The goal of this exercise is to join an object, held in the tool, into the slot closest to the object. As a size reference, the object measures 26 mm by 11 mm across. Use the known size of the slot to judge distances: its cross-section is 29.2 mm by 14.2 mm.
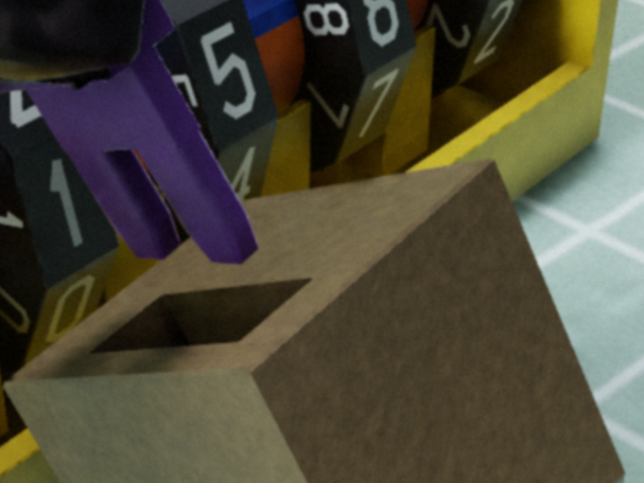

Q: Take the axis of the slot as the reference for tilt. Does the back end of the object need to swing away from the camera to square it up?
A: Yes
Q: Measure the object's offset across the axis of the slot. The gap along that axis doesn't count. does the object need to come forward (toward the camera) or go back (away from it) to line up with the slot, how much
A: forward, 5.3 mm
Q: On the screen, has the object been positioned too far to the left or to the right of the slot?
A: It has been positioned too far to the right.
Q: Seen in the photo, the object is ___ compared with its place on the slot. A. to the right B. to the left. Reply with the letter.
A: A
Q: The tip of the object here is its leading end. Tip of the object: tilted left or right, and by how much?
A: Right by 3.3°
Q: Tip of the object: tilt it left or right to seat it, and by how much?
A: Left by 3.3°
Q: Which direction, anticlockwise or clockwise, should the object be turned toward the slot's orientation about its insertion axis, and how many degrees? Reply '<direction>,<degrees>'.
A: anticlockwise,8.4
